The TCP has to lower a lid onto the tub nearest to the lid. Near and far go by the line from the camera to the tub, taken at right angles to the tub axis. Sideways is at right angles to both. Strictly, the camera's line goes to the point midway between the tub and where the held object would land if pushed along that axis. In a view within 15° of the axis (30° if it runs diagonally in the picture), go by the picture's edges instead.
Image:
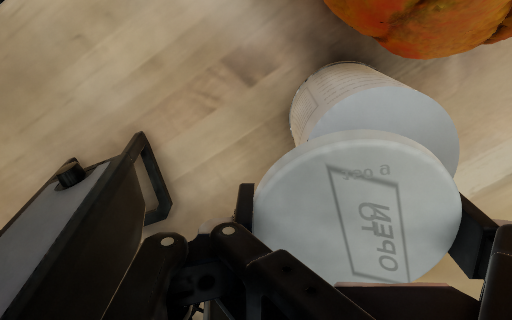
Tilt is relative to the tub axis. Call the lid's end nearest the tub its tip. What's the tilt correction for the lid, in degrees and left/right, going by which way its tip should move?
5° left
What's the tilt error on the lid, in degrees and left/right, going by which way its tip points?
5° right
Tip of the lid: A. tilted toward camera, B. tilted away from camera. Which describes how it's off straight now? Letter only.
A
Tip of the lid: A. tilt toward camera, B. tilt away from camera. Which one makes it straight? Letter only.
B
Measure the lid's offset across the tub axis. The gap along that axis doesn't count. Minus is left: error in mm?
-22.8 mm
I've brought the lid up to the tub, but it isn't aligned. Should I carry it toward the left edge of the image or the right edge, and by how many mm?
The right edge, 22.8 mm
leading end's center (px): (349, 217)
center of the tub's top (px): (379, 163)
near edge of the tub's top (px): (343, 98)
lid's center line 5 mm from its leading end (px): (351, 225)
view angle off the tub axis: 28°
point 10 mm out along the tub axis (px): (386, 172)
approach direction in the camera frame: [0.03, -0.37, 0.93]
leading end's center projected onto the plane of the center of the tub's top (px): (334, 182)
